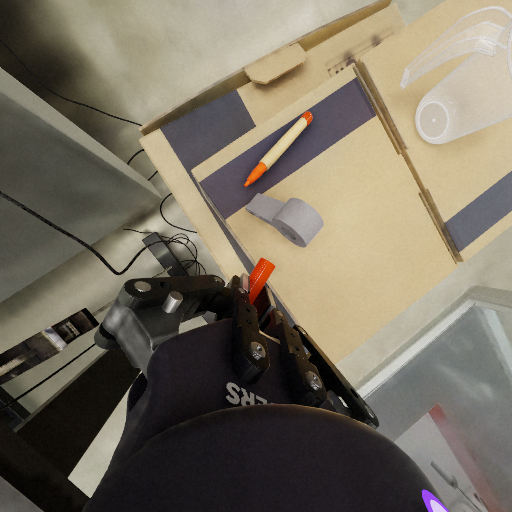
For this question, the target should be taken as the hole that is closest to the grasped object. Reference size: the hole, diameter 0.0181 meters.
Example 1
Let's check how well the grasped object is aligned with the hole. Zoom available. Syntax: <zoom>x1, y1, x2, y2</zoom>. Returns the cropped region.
<zoom>210, 200, 320, 310</zoom>
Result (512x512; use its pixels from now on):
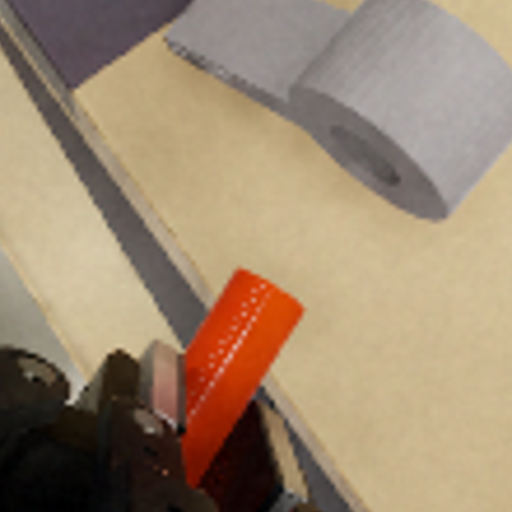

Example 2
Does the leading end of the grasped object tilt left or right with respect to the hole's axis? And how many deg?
Left, 8.7°

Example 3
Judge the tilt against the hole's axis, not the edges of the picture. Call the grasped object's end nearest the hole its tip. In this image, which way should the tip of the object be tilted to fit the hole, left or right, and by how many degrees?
Right, 8.7 degrees

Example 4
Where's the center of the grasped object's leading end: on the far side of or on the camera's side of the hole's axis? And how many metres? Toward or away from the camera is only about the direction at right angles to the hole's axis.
Can't tell exactly from this view: somewhere between 0.0040 m to the camera's side and 0.0110 m to the far side. I'd look again from closer, or from another side.
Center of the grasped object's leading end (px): (271, 287)
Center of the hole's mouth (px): (364, 155)
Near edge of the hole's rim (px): (372, 146)
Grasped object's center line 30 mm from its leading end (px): (193, 413)
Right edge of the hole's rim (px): (398, 184)
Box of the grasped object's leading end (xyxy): [237, 265, 306, 309]
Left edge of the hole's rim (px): (330, 127)
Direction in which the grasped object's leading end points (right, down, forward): [0.53, -0.84, 0.09]
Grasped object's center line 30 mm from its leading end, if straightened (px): (176, 399)
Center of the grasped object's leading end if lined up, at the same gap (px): (260, 277)
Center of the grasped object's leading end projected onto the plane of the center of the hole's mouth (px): (374, 167)
